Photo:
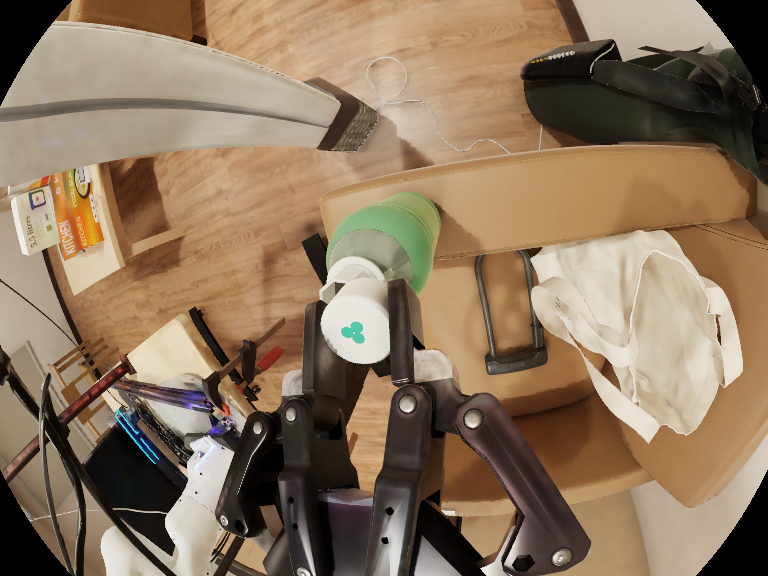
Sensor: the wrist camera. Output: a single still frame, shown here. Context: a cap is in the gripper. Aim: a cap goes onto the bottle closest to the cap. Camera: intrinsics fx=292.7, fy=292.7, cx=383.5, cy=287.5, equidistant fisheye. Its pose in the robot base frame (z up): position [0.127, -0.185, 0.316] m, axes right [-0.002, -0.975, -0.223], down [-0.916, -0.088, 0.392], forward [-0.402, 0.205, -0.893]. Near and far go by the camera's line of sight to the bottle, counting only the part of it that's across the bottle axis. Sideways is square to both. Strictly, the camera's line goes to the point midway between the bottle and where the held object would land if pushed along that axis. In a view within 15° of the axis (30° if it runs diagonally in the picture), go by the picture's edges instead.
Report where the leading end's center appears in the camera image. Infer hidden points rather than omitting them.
(369, 310)

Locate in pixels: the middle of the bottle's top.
(342, 303)

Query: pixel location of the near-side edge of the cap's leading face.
(388, 284)

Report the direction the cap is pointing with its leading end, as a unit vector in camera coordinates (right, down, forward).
[0.20, -0.39, 0.90]

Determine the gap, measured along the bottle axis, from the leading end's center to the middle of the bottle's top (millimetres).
5

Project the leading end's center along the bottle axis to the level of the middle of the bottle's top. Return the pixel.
(372, 305)

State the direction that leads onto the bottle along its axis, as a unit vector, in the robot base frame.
[0.00, 0.00, -1.00]

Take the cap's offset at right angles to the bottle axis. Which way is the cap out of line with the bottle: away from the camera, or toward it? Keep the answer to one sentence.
It is out of line toward the camera.

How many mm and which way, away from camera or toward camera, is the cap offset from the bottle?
8 mm toward the camera.

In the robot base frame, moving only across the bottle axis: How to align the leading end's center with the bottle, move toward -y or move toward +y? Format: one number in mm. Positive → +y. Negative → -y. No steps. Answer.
14

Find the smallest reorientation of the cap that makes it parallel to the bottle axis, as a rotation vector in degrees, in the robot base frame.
[-1, -1, 0]
